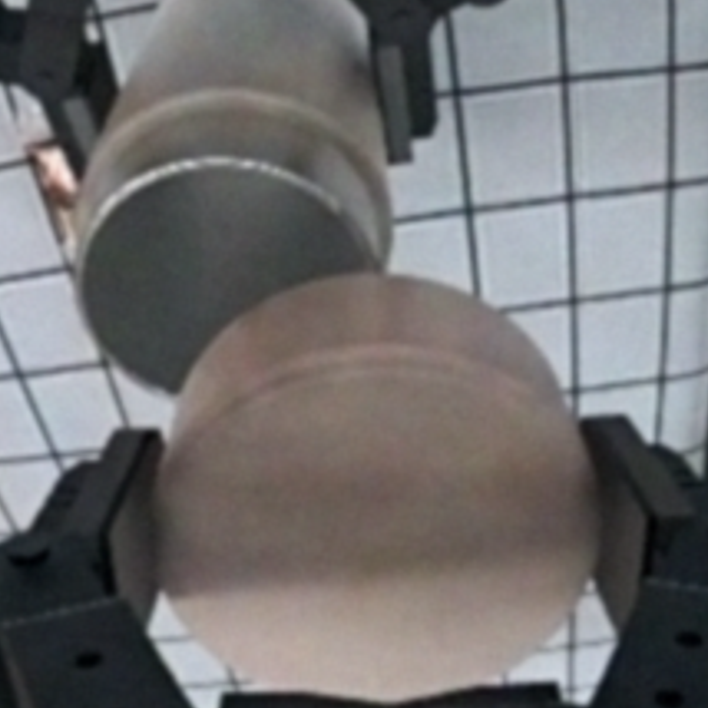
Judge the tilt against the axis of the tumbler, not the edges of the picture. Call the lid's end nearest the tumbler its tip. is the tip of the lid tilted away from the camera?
yes

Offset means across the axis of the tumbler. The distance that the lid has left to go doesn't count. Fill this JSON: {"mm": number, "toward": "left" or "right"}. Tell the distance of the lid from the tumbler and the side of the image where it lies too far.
{"mm": 25.6, "toward": "right"}

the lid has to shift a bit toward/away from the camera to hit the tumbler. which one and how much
toward, 6.7 mm
